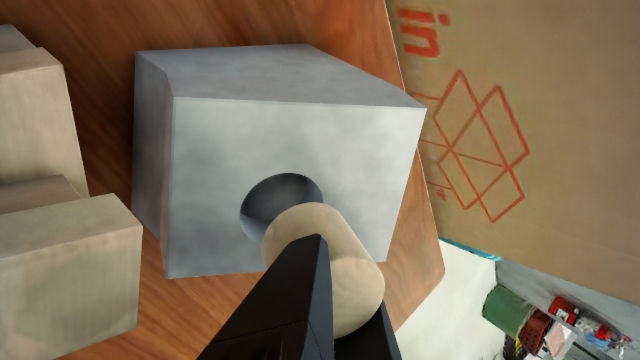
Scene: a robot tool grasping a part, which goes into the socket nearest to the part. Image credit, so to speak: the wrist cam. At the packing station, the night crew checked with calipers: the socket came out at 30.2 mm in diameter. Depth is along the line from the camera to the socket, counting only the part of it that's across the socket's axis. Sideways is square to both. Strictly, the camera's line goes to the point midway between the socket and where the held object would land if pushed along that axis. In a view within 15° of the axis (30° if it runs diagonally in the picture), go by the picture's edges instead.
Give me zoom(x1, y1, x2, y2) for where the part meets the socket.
zoom(180, 130, 410, 360)
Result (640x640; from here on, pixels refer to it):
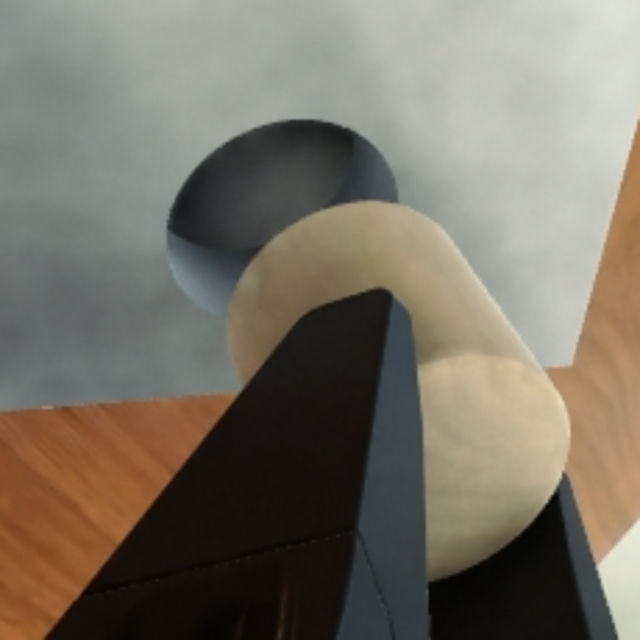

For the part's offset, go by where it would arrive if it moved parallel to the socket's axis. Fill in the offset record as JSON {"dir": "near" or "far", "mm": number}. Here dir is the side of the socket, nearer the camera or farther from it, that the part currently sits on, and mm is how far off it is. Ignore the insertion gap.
{"dir": "far", "mm": 1.6}

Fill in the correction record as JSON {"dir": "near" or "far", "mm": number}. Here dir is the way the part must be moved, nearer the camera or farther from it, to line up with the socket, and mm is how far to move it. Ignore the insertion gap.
{"dir": "near", "mm": 1.6}
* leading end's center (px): (345, 306)
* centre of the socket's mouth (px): (285, 225)
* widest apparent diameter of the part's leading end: 249 px
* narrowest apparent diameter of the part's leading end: 190 px
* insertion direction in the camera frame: [-0.33, -0.47, 0.81]
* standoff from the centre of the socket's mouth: 17.6 mm
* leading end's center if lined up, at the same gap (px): (327, 304)
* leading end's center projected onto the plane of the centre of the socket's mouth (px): (302, 227)
